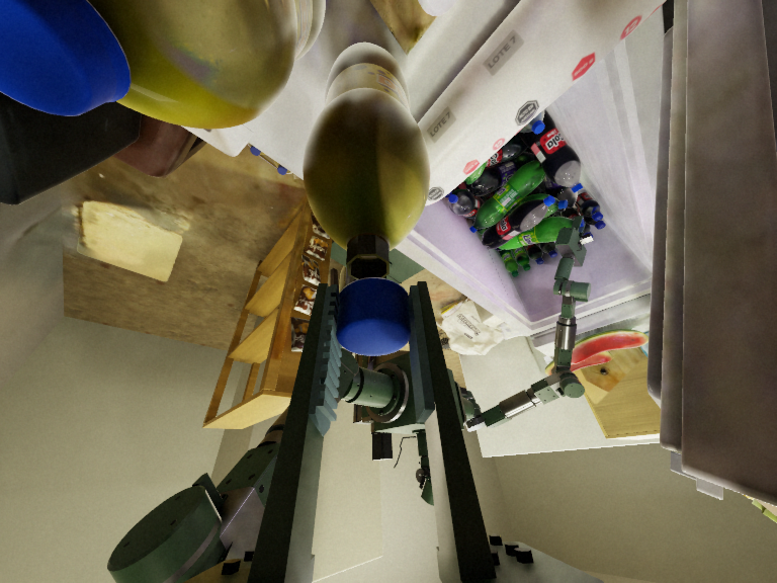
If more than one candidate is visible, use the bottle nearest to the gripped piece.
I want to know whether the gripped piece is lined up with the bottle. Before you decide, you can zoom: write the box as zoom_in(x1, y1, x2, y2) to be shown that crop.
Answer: zoom_in(270, 170, 480, 380)
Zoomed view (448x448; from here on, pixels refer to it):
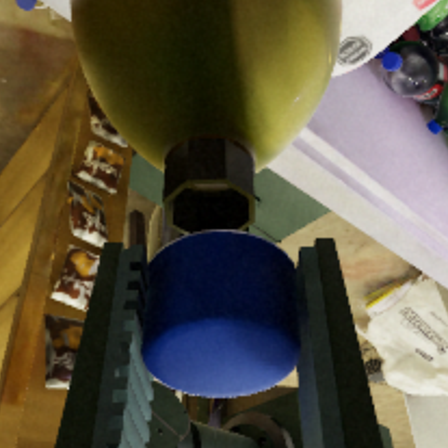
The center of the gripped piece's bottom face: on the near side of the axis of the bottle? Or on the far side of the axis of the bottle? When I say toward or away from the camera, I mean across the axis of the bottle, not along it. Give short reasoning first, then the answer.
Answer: Leading end at x=221, y=284, bottle at x=209, y=212
Gap along the axis ≈ 31.8 mm
Pushed straight on, it lands at x=219, y=175
Its miss has a component of 36.5 px to the near side
Scale that way ≈ 2.76 px/mm
Offset = 36.5 / 2.76 = 13.2 mm
Answer: Near side
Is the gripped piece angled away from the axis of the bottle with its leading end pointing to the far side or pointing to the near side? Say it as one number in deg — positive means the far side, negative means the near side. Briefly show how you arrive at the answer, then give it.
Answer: If it were straight, the gripped piece would be seen about 56° from end-on
It's seen about 50° from end-on
Its rear end leans 56 - 50 = 6° to the near side, so its leading end points to the far side
Answer: 6
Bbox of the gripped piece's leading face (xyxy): [144, 230, 298, 328]
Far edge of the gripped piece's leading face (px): x=221, y=329
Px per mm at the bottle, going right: 3.8
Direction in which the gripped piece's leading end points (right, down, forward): [-0.04, -0.73, 0.68]
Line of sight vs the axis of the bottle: 48°
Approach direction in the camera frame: [-0.05, -0.80, 0.59]
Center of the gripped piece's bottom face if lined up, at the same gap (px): x=209, y=317
